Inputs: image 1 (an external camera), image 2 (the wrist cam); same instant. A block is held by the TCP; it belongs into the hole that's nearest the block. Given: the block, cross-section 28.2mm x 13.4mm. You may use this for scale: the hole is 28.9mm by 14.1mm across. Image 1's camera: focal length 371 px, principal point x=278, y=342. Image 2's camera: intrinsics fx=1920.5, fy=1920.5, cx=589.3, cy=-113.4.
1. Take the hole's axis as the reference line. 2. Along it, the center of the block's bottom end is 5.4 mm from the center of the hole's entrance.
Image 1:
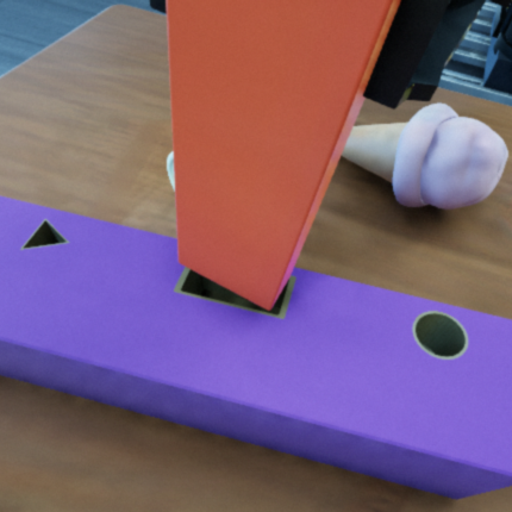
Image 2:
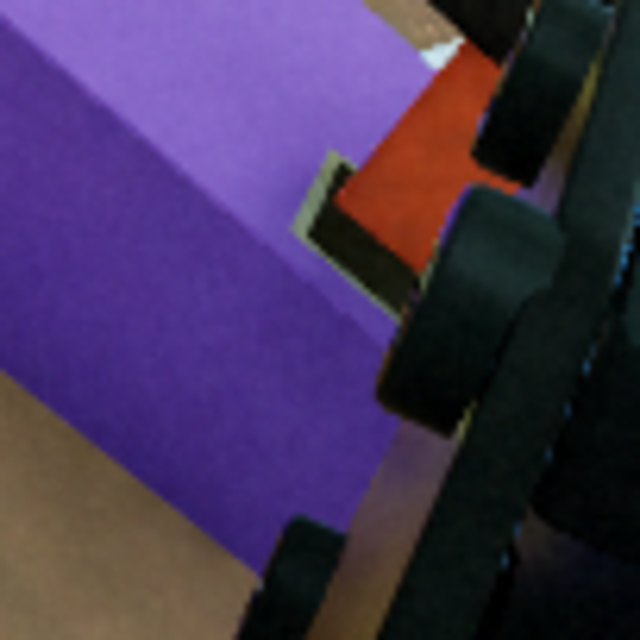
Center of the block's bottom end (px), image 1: x=235, y=270
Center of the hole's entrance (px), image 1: x=236, y=283
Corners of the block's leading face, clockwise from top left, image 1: x=202, y=231, x=289, y=277, x=269, y=312, x=177, y=263
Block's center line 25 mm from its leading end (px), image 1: x=247, y=203
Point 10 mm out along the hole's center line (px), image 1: x=235, y=260
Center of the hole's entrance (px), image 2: x=423, y=283
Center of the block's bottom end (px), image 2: x=458, y=260
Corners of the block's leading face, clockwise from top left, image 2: x=379, y=148, x=578, y=314, x=543, y=379, x=331, y=203
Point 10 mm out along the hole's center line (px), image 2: x=486, y=233
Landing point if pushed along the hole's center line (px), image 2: x=424, y=286
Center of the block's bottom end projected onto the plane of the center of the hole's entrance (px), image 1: x=235, y=282
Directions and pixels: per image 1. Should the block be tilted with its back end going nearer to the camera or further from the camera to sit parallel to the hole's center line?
Further
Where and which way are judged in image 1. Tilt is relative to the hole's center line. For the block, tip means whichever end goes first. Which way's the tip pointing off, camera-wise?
Away from the camera.
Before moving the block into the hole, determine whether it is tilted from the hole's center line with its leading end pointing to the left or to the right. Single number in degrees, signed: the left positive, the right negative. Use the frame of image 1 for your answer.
+8
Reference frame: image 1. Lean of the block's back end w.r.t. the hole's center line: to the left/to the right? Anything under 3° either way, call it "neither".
Right
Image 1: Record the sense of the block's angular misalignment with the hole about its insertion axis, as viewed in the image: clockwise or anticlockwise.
clockwise
